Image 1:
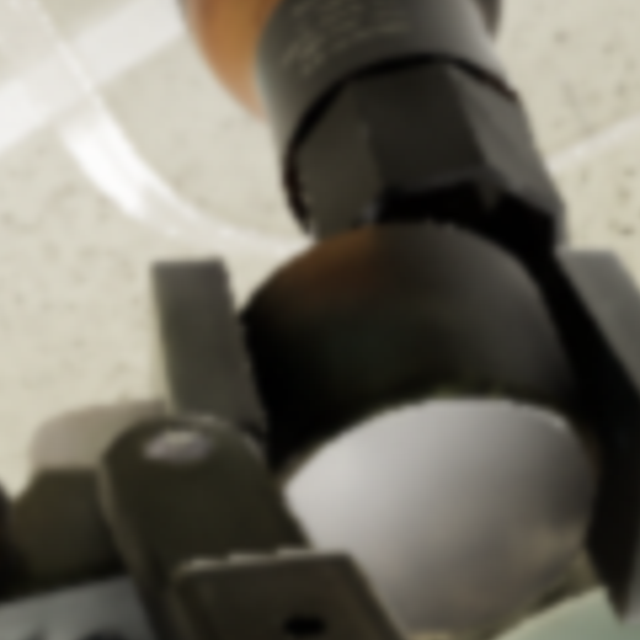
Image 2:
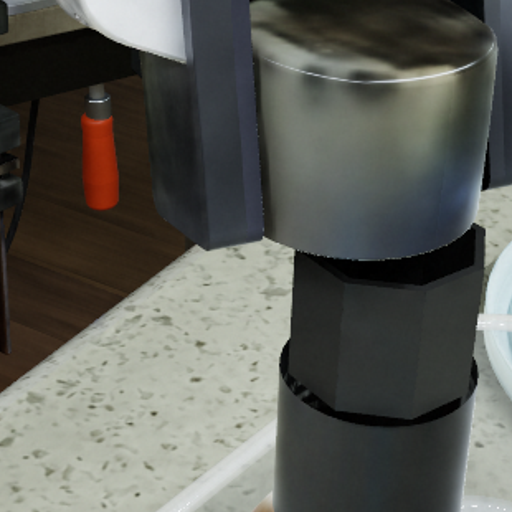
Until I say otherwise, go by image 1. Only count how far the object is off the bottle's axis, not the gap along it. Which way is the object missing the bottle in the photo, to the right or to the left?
It's missing it to the left.
